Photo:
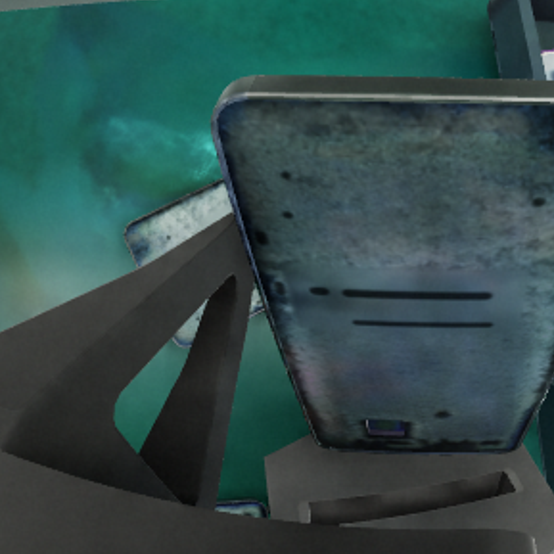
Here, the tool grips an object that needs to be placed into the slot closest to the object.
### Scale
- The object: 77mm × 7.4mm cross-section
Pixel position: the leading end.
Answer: (417, 446)

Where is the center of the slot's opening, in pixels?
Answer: (414, 500)

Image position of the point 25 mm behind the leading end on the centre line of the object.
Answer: (418, 423)

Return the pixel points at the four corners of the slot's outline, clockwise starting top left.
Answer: (306, 502), (504, 470), (516, 491), (311, 527)

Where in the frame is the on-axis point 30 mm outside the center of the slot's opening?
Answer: (420, 455)

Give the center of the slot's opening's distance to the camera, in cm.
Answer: 23.2 cm

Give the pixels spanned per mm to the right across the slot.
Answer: 2.6

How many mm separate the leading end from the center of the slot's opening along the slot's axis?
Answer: 18.9 mm

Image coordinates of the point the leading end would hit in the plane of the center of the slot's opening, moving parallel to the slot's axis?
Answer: (413, 475)

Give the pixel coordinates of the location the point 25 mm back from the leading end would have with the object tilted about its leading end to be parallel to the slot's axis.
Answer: (423, 403)

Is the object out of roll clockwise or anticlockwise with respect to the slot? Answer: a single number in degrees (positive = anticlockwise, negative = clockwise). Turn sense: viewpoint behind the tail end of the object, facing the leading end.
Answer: -16

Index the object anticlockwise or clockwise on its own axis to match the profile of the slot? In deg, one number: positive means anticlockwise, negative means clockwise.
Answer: 16

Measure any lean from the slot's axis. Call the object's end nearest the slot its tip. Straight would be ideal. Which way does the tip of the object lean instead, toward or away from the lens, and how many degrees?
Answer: Away from the lens, 21°

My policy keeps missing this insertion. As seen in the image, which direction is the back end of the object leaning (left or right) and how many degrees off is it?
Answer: Left, 2 degrees

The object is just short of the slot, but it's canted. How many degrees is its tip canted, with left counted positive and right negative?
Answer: -2°

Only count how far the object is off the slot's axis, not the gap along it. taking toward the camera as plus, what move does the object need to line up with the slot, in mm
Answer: +13.5 mm

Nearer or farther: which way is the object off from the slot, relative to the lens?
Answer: Farther

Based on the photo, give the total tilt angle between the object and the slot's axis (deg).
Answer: 21
